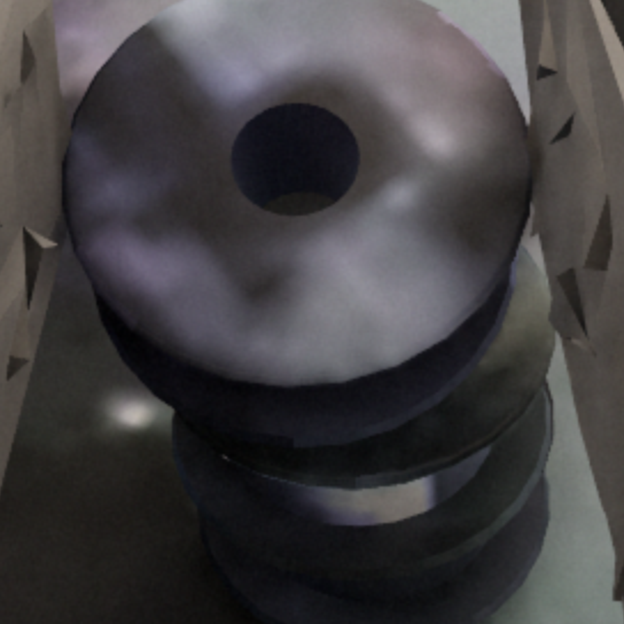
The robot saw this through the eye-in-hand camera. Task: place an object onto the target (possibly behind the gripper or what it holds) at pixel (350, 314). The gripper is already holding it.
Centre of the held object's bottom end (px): [302, 243]
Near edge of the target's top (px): [369, 483]
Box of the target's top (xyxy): [151, 176, 555, 484]
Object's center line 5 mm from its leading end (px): [298, 198]
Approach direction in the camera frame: [0.09, 0.75, 0.66]
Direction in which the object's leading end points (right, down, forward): [0.06, 0.50, 0.86]
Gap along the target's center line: 6.1 mm
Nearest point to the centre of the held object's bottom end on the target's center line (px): [343, 234]
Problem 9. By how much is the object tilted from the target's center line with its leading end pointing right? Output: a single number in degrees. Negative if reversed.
-1
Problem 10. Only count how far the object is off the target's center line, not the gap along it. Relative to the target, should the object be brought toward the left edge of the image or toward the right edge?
It should be brought toward the right edge.
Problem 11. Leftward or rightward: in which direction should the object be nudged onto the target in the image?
Rightward
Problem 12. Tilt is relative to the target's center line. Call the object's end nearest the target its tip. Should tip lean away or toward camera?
toward
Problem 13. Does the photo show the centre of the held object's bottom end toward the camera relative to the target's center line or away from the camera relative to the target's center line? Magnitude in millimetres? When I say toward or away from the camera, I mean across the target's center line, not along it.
Toward, 0.3 mm
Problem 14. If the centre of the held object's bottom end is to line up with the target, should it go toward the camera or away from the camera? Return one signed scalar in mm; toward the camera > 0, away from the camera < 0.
-0.3
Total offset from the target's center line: 2.2 mm
